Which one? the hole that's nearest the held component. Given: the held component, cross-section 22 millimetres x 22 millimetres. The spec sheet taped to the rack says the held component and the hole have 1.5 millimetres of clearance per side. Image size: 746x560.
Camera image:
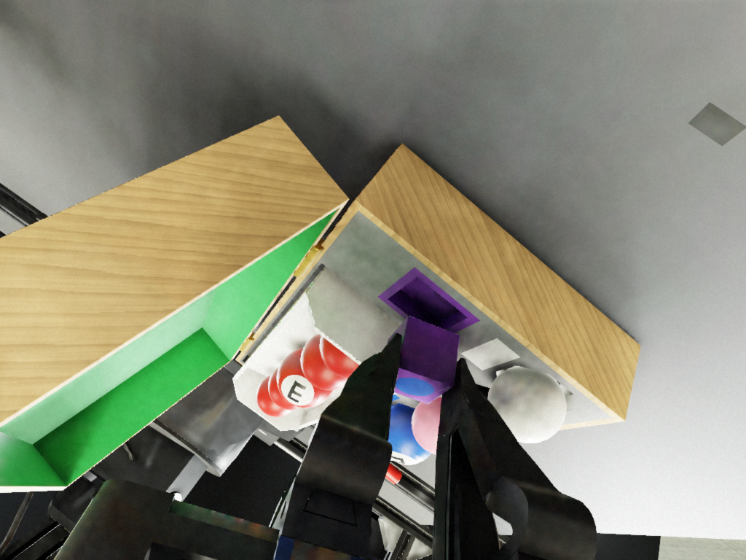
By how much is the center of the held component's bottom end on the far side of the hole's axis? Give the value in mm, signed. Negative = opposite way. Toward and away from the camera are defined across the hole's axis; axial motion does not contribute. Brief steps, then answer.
Leading end at (422, 336), hole at (425, 307)
Gap along the axis ≈ 7.8 mm
Pushed straight in, it lands at (430, 322)
Its miss has a component of 10.0 px away from the camera
Scale that way ≈ 1.35 px/mm
Offset = 10.0 / 1.35 = 7.4 mm
So: 7.4
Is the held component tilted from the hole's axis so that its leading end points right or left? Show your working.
Leading end at (422, 336)
20 mm back along its center line: (415, 382)
If it were straight, that would be at (400, 376)
The difference has a component of 14.9 px right
At about 2.7 px/mm, that's 14.9 / 2.7 = 5.5 mm
Its tail end leans asin(5.5 / 20) = 16° that way, so its leading end points left
So: Left
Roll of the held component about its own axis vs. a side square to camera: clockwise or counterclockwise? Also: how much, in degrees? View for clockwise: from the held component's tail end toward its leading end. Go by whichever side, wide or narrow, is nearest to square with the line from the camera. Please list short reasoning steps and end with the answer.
Across its leading end, its midline runs from (397, 327) to (447, 345)
Square to the camera, that would run from (395, 331) to (450, 341)
So it's rolled about 20° clockwise
So: Clockwise, 20 deg
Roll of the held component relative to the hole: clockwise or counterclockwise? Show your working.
Across its leading end, its midline runs from (397, 327) to (447, 345)
Matched to the hole, that would run from (399, 325) to (445, 347)
So it's rolled about 9° counterclockwise
So: Counterclockwise
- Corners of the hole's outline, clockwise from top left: (387, 298), (417, 276), (468, 318), (433, 335)
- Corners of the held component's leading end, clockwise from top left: (408, 314), (460, 334), (435, 356), (388, 338)
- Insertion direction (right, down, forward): [0.47, -0.69, 0.54]
